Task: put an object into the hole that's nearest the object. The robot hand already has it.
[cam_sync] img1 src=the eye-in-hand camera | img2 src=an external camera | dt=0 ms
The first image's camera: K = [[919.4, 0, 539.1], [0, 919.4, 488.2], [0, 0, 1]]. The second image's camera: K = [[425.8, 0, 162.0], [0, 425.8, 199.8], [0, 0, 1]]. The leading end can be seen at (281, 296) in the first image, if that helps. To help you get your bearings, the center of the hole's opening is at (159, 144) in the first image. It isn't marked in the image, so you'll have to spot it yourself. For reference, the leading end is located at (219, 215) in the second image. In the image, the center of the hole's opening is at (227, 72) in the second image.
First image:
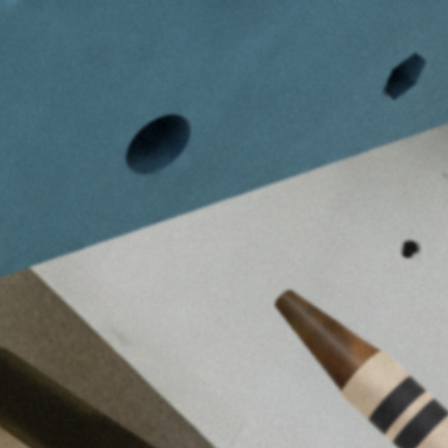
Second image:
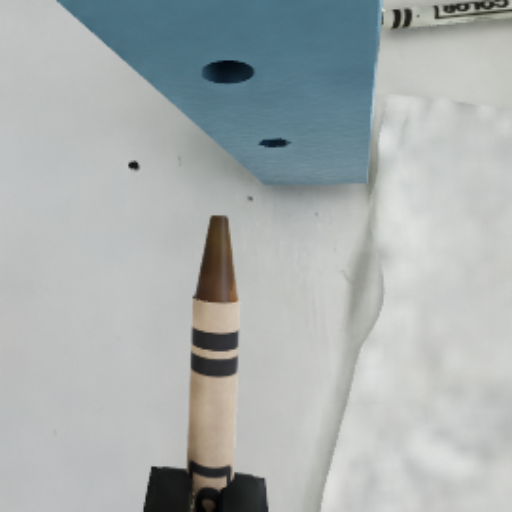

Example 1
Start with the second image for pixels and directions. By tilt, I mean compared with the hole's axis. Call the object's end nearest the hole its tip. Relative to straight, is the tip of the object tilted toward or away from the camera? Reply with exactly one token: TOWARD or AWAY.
TOWARD
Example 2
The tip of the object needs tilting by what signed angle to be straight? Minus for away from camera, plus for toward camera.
-7°
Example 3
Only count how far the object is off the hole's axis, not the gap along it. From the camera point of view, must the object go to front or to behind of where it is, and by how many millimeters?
To behind, 2 mm
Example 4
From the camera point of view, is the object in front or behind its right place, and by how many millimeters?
In front, 2 mm
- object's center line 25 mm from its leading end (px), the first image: (428, 434)
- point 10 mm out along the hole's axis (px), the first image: (210, 200)
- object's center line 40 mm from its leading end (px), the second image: (210, 457)
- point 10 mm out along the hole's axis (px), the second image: (225, 126)
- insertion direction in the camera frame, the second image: [0.06, -0.99, 0.14]
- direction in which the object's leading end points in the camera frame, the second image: [0.04, -1.00, 0.01]
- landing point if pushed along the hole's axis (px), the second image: (224, 67)
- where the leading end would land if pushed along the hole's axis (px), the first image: (144, 147)
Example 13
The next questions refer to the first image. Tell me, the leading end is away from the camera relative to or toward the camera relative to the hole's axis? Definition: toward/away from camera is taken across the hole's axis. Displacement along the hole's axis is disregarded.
toward
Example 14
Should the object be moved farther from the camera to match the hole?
Yes
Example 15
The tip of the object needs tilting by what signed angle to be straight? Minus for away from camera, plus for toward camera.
-6°
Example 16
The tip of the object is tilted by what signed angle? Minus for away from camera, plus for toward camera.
+6°
